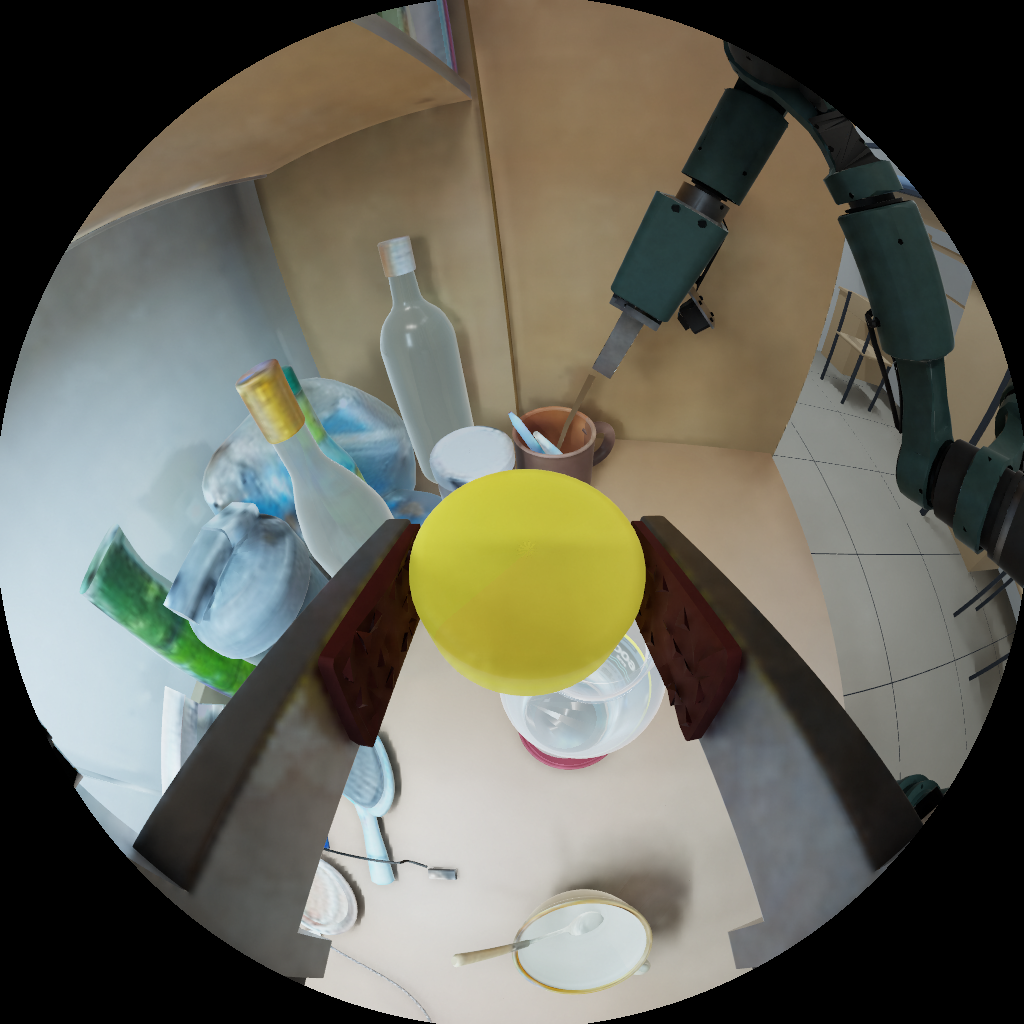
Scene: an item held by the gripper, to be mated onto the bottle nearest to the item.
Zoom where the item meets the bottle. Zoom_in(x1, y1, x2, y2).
zoom_in(310, 340, 780, 810)
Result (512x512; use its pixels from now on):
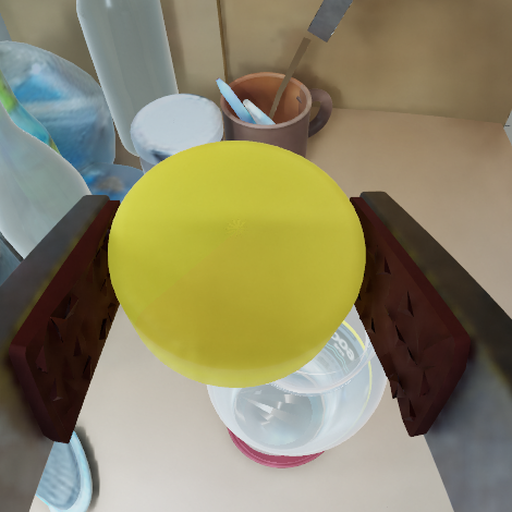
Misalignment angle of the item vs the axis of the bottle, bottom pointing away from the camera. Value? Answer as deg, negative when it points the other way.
+0.7
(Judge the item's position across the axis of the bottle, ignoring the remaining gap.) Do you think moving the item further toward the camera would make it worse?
Yes
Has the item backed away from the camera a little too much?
No
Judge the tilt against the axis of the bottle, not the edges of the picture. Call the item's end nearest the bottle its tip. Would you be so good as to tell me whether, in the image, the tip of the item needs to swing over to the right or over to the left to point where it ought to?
It needs to swing 4.9° over to the right.
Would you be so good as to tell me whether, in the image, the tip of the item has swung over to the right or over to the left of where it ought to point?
It has swung 4.9° over to the left.
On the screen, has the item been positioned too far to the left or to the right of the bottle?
It has been positioned too far to the left.
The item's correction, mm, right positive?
18.0 mm
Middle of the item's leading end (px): x=235, y=278
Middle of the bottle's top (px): x=317, y=309
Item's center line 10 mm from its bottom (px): x=236, y=253
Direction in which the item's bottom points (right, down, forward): [0.01, 0.62, 0.79]
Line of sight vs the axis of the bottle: 22.7 degrees
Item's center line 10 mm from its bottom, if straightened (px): x=231, y=251
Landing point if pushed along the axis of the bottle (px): x=242, y=326
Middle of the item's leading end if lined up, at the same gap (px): x=334, y=257
